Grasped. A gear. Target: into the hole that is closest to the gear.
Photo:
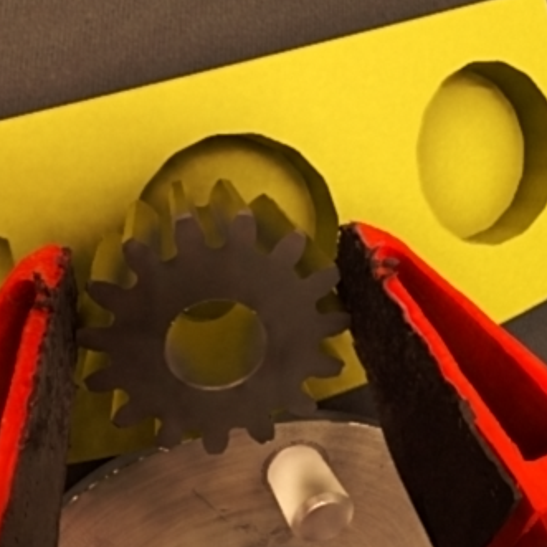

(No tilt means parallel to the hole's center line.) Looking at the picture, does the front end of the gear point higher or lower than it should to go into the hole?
higher
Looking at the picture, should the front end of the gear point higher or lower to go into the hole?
lower
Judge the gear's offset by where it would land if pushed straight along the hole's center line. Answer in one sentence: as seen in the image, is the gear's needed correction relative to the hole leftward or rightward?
Its needed correction is rightward.
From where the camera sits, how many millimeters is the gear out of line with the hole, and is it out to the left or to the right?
7.9 mm, to the left
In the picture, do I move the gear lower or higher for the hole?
Move it higher in the picture.
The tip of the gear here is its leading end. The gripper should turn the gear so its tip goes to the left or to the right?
So the tip goes to the left.
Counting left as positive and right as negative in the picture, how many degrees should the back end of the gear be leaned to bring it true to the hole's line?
-2°
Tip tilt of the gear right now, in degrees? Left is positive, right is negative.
-2°
